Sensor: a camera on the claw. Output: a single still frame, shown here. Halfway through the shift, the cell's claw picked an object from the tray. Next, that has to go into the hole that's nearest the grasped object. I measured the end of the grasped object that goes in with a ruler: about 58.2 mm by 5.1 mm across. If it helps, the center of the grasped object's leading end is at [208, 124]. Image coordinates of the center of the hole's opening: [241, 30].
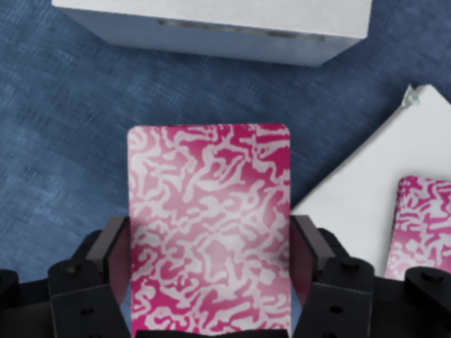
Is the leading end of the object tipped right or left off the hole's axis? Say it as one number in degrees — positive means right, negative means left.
-7

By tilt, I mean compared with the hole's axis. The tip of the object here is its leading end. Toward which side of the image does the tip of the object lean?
Left

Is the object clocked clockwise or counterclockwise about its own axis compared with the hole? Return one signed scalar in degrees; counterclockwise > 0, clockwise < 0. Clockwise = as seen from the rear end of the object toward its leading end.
-3

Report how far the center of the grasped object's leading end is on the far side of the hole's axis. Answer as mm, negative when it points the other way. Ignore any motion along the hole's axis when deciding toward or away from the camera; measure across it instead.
-1

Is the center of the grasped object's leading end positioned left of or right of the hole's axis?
Left

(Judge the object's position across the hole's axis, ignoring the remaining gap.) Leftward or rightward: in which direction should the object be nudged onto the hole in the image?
Rightward

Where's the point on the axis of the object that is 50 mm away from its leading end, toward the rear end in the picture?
[210, 261]

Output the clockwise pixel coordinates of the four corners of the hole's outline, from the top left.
[155, 19], [328, 37], [324, 41], [158, 24]

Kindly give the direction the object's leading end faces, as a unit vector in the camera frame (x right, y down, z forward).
[-0.01, -1.00, -0.06]

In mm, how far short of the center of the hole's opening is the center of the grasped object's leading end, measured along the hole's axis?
34 mm

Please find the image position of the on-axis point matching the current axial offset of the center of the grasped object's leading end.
[230, 126]

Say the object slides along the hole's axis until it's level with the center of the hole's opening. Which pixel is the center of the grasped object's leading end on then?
[219, 27]

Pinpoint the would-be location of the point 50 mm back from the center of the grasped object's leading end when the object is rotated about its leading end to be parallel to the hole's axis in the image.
[193, 260]
